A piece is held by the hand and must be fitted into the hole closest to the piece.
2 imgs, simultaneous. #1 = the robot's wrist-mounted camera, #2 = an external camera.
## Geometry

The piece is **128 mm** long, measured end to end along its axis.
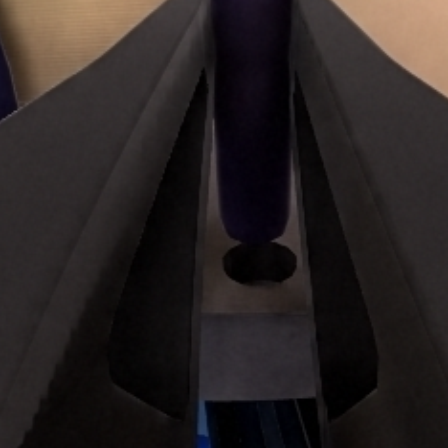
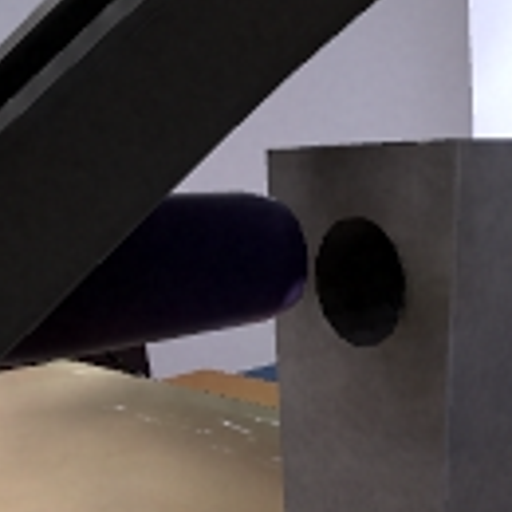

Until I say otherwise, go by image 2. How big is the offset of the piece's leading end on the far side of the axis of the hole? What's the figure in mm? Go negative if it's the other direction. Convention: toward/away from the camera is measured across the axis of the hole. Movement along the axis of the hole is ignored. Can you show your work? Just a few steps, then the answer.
Image 2: leading end at (281, 254), hole at (356, 283)
Image 1: leading end at (255, 230), hole at (259, 262)
Let g be the gap along the axis, d the offset away from image 2's camera, and s the offset downward in image 2
s ≈ -4.3 mm
In image 2 it looks 7.3 mm out along the axis: 0.73 g + 0.68 d + 0.02 s = 7.3
In image 1 it looks -0.6 mm across the axis (right is positive): 0.98 d - 0.2 s = -0.6
Solving: g = 11.5 mm, d = -1.5 mm
Final answer: -1.5
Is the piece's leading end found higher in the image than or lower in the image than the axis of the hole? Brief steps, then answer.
Leading end at (281, 254), hole at (356, 283)
Gap along the axis ≈ 11.4 mm
Pushed straight in, it lands at (360, 244)
Its miss has a component of 37.9 px up in the image
Scale that way ≈ 8.74 px/mm
Offset = 37.9 / 8.74 = 4.3 mm
Final answer: higher
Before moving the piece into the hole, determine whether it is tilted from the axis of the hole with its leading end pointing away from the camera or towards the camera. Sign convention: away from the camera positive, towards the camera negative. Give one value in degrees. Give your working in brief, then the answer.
Leading end at (281, 254)
20 mm back along its center line: (97, 280)
If it were straight, that would be at (97, 277)
The difference has a component of 0.7 px away from the camera
At about 4.56 px/mm, that's 0.7 / 4.56 = 0.2 mm
Its back end leans asin(0.2 / 20) = 1° that way, so its leading end points towards the camera
Final answer: -1
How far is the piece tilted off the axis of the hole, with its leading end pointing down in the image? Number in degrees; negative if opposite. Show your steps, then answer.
Leading end at (281, 254)
20 mm back along its center line: (97, 280)
If it were straight, that would be at (97, 277)
The difference has a component of 2.8 px down in the image
At about 11.95 px/mm, that's 2.8 / 11.95 = 0.2 mm
Its back end leans asin(0.2 / 20) = 1° that way, so its leading end points up in the image
Final answer: -1
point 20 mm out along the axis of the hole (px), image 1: (256, 179)
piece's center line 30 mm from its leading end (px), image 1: (252, 76)
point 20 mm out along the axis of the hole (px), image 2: (211, 308)
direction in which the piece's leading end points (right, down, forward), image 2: [0.74, -0.25, 0.62]
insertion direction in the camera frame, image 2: [0.74, -0.24, 0.63]
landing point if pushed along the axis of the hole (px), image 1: (257, 276)
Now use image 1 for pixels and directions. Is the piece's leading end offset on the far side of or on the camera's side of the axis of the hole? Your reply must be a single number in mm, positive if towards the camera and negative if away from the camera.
4.5
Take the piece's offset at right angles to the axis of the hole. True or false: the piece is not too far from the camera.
True
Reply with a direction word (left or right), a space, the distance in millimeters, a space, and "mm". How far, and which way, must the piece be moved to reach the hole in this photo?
right 0.6 mm
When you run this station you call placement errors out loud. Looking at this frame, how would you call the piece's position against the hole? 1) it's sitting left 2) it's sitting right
1
